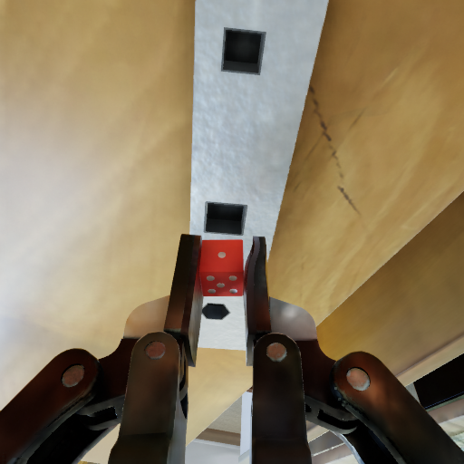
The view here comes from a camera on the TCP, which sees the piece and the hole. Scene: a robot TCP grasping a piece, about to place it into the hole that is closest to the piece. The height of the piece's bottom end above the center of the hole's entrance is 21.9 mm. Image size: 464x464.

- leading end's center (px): (223, 252)
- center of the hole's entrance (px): (224, 219)
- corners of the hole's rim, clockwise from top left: (207, 202), (245, 206), (241, 234), (205, 231)
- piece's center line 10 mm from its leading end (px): (222, 274)
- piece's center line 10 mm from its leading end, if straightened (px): (222, 273)
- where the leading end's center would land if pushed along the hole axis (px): (225, 213)
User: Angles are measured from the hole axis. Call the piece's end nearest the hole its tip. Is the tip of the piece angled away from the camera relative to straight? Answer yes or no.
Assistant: no
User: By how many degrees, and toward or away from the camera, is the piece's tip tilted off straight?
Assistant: 4 degrees, toward the camera.
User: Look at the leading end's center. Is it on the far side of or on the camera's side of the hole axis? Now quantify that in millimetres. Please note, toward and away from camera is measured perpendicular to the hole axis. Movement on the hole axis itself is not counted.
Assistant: camera's side, 3.1 mm
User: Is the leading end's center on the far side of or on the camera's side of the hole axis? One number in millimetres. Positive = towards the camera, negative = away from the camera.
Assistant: +3.1
